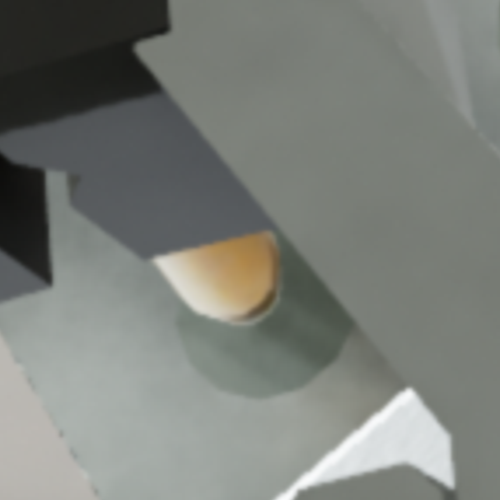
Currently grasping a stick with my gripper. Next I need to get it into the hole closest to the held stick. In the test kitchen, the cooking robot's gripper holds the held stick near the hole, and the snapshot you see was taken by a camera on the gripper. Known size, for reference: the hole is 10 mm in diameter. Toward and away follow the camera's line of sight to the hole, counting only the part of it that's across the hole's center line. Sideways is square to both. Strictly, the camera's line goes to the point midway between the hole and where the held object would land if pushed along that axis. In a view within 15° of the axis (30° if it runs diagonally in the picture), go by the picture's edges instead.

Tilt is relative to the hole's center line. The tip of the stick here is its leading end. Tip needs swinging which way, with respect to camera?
Away from the camera.
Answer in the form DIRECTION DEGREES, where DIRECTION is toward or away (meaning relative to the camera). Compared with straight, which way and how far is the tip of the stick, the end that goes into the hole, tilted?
toward 8.4
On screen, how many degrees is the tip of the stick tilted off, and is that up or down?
13.7°, down
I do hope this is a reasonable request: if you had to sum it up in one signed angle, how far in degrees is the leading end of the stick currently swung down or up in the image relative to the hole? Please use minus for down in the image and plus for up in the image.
-13.7°
